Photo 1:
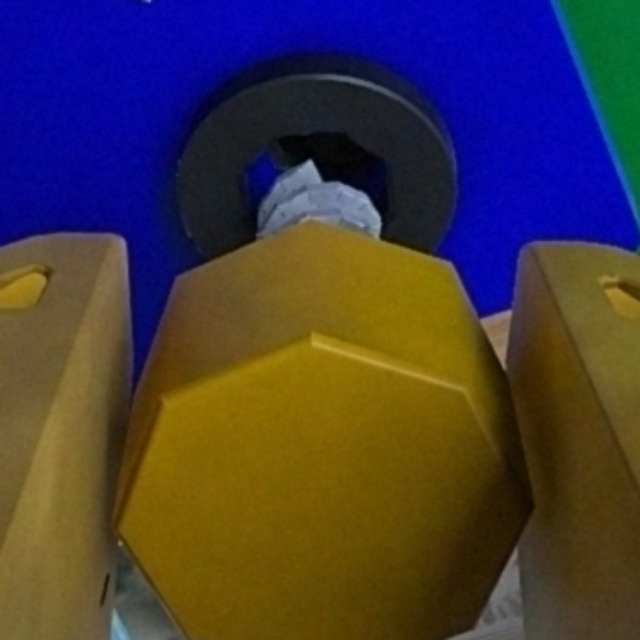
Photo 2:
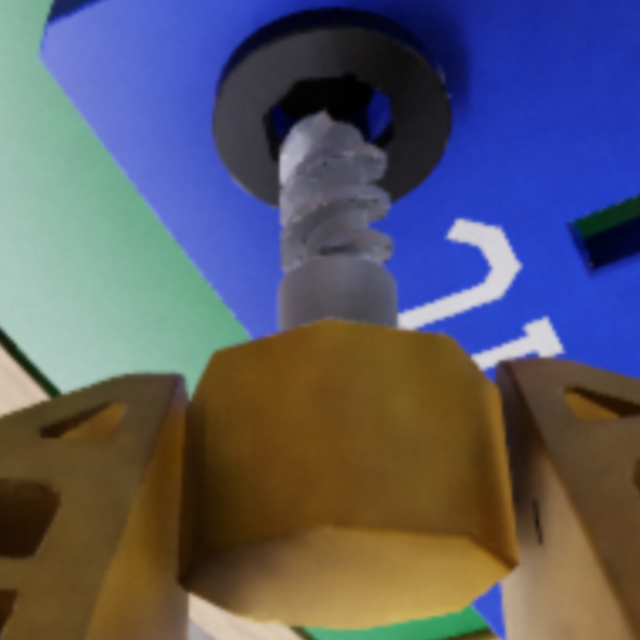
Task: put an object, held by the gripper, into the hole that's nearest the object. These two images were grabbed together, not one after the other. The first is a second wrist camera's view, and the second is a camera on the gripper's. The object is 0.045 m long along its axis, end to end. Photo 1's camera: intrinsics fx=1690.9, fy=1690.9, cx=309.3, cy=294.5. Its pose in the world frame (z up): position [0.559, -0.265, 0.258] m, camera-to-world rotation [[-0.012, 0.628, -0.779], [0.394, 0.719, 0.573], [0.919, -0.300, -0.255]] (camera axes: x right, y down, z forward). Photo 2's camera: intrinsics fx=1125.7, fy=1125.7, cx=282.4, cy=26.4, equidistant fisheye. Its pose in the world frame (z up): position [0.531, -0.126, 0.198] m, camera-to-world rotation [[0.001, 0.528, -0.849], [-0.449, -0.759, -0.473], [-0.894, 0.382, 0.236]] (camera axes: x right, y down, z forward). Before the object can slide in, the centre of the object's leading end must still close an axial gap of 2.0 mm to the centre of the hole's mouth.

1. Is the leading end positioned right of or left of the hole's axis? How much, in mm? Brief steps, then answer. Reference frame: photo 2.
Leading end at (331, 139), hole at (332, 129)
Gap along the axis ≈ 2.0 mm
Pushed straight in, it lands at (331, 127)
Its miss has a component of 0.8 px left
Scale that way ≈ 10.06 px/mm
Offset = 0.8 / 10.06 = 0.1 mm
Answer: Left, 0.1 mm
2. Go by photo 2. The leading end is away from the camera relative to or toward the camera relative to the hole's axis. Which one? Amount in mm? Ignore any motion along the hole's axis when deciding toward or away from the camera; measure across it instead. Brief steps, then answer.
Photo 2: leading end at (331, 139), hole at (332, 129)
Photo 1: leading end at (318, 213), hole at (317, 196)
Let g be the gap along the axis, d the offset away from photo 2's camera, and s the offset to the right in photo 2
s ≈ -0.1 mm
In photo 2 it looks 1.0 mm out along the axis: 0.6 g + 0.8 d = 1.0
In photo 1 it looks 1.4 mm out along the axis: 0.58 g - 0.81 d + 0.02 s = 1.4
Solving: g = 2.0 mm, d = -0.3 mm
Answer: Toward, 0.3 mm
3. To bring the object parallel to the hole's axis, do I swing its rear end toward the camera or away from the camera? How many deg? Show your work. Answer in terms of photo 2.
If it were straight, the object would be seen about 38° from end-on
It's seen about 49° from end-on
Its rear end leans 49 - 38 = 11° away from the camera, so its leading end points toward the camera
Answer: Toward, 11 degrees
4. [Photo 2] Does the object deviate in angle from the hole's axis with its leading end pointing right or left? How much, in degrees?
Right, 1 degree
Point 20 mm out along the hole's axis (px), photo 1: (314, 350)
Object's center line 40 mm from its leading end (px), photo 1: (322, 478)
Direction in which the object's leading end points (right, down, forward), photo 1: [0.00, -0.46, 0.89]
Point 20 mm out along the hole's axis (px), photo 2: (340, 270)
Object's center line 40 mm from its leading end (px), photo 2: (345, 527)
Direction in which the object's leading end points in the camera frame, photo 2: [0.00, -0.68, 0.73]
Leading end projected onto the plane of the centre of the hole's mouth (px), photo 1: (318, 199)
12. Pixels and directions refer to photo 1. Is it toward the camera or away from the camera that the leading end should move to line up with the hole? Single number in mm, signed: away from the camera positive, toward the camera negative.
-0.3
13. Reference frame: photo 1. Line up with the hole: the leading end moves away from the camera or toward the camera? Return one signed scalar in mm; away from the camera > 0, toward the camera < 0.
-0.3
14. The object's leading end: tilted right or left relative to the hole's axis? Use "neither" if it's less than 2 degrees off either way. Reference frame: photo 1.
neither
